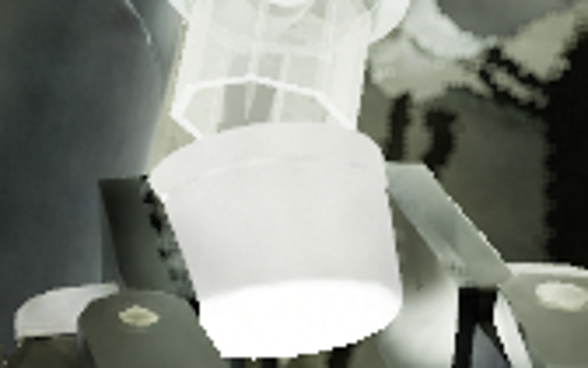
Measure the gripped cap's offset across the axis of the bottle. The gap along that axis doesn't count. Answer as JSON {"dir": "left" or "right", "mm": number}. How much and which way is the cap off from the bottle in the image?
{"dir": "right", "mm": 1.4}

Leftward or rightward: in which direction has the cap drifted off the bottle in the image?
Rightward

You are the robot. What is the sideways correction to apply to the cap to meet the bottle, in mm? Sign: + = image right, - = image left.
-1.4 mm

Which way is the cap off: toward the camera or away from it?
Toward the camera, 2.6 mm.

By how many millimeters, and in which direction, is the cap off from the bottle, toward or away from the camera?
2.6 mm toward the camera

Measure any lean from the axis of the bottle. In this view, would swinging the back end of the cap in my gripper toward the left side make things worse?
No

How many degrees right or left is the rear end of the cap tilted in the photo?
15° right.

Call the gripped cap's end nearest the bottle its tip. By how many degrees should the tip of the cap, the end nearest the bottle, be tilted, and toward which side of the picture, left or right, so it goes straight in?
15° to the right
